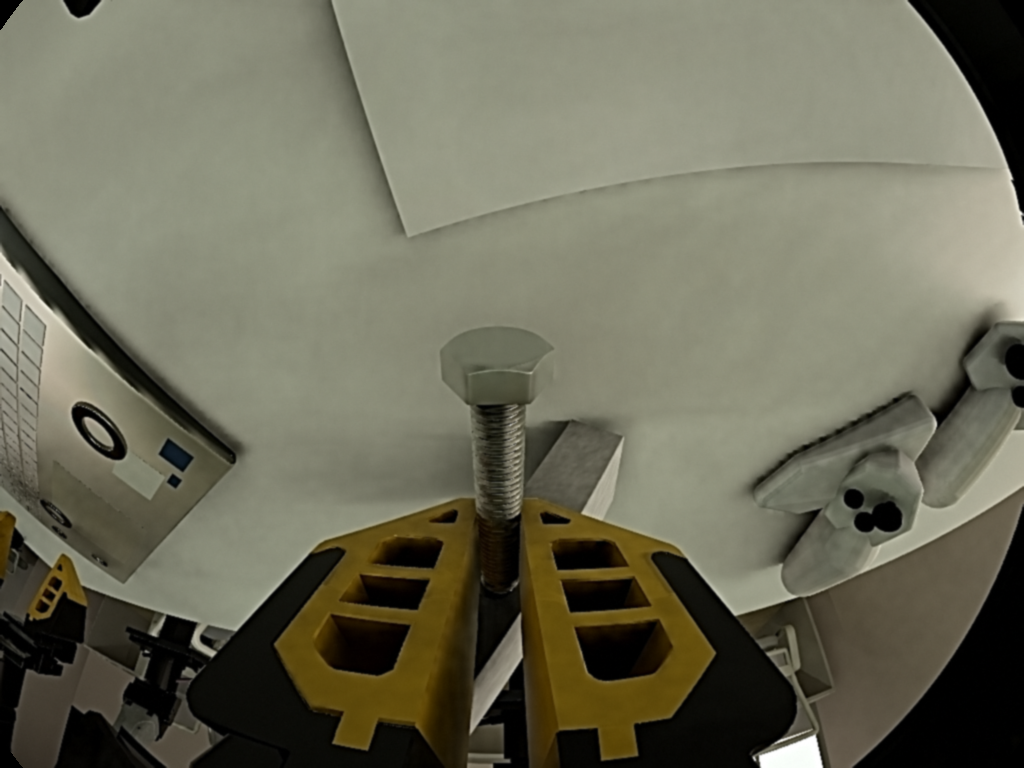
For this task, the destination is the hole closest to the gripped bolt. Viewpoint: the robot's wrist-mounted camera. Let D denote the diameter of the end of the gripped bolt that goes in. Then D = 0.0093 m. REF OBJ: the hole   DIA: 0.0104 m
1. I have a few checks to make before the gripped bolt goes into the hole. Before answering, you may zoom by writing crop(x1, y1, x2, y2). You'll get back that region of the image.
crop(400, 480, 580, 660)
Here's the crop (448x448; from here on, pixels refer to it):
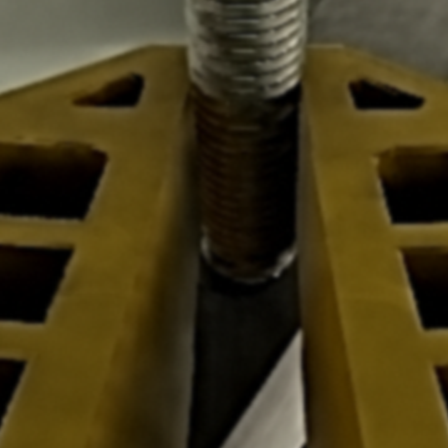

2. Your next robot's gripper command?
Swing the gripped bolt's back end 5° left and 7° towards the camera, pivoting on its leading end. Shift the gripped bolt 0.12 cm left and 0.22 cm away from the camera. Then guide it straight in.

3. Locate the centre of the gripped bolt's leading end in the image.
(250, 248)

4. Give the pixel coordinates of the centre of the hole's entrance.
(238, 251)

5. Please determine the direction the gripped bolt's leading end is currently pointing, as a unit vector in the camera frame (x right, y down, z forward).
[-0.01, 0.87, 0.50]

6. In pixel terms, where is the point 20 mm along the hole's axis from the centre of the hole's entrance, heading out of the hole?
(218, 152)

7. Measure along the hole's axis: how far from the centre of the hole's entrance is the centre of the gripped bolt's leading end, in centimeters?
0.46 cm

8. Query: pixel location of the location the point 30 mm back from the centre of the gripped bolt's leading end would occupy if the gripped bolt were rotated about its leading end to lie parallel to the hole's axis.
(219, 73)

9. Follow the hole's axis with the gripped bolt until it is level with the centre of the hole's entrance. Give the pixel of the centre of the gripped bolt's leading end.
(253, 268)
